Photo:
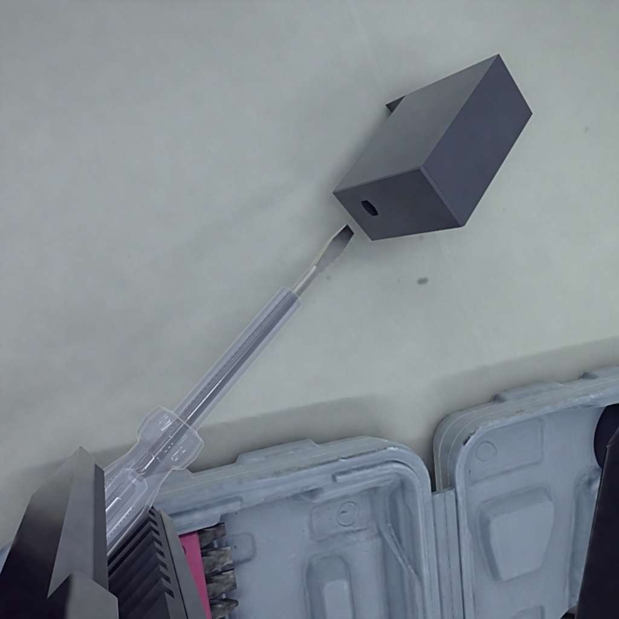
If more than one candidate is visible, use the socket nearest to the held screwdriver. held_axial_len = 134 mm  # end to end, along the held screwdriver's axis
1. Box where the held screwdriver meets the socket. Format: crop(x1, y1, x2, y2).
crop(260, 200, 400, 340)
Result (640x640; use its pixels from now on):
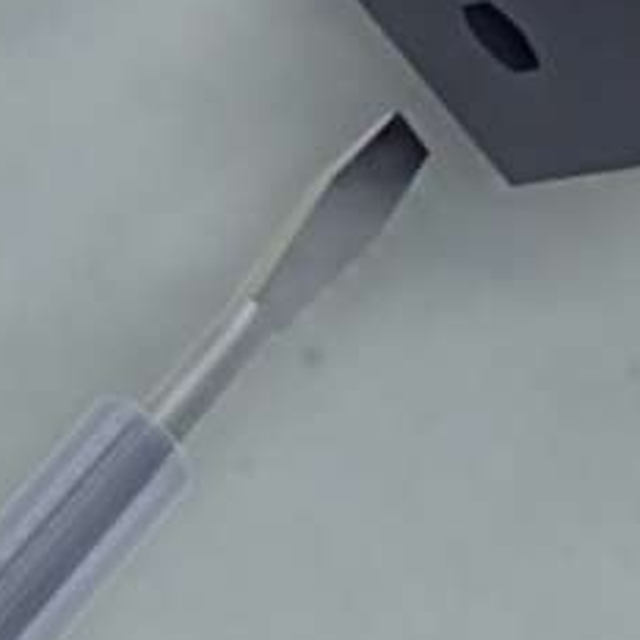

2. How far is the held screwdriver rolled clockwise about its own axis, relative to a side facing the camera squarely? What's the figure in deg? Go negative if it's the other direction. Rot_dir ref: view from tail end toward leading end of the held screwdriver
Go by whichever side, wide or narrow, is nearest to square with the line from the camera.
24

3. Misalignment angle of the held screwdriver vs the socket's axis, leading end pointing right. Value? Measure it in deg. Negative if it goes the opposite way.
5

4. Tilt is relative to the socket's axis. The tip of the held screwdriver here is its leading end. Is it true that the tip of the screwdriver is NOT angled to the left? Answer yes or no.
yes

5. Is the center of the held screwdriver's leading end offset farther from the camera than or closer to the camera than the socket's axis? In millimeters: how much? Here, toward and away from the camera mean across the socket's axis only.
farther, 2 mm

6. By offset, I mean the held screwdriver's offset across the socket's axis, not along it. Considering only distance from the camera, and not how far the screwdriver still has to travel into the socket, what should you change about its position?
Move it closer to the camera
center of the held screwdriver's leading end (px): (411, 131)
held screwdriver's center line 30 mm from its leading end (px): (60, 541)
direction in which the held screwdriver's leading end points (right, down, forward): [0.60, -0.72, 0.35]
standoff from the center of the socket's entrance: 7 mm
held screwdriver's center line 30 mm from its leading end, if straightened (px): (101, 567)
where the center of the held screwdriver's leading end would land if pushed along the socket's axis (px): (471, 46)
